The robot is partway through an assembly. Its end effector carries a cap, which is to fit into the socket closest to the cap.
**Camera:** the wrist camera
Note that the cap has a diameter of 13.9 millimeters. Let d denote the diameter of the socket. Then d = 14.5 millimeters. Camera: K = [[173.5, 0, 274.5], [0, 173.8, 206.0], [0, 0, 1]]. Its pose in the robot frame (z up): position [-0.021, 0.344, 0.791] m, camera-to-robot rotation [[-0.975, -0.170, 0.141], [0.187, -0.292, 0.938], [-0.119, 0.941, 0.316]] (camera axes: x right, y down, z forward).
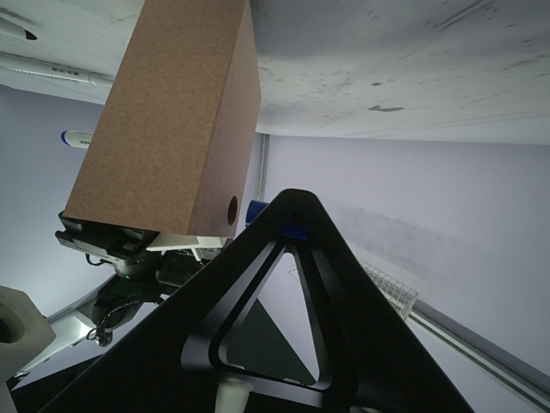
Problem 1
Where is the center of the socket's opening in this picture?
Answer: [232, 211]

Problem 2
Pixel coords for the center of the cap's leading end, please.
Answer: [249, 214]

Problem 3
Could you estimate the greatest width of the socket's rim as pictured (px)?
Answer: 31

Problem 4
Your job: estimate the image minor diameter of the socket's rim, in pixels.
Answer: 9

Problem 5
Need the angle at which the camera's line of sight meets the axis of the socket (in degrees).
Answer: 74

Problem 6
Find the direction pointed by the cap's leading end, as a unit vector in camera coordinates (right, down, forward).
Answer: [-0.98, -0.19, 0.06]

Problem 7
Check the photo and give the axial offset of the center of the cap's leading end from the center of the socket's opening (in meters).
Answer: 0.008

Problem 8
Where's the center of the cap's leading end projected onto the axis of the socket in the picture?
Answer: [250, 213]

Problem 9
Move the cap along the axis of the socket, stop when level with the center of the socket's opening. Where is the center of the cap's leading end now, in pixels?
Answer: [231, 211]

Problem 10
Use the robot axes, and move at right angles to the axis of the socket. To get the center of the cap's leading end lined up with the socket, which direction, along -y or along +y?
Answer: +y

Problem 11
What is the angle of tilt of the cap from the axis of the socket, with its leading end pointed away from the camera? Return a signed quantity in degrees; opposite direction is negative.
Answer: 0

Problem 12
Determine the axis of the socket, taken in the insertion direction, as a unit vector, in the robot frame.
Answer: [1.00, -0.10, 0.00]

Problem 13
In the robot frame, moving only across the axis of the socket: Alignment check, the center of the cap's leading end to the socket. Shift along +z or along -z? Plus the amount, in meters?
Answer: 0.000 m

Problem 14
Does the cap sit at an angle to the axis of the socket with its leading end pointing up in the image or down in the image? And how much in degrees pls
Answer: 3° up

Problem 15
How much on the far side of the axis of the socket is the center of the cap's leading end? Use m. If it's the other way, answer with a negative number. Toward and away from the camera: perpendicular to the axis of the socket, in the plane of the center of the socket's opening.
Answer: -0.002

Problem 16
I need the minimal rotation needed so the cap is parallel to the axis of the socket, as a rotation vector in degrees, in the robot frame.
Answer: [0, -2, -1]

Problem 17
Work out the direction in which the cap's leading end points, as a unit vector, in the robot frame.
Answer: [1.00, -0.08, -0.04]
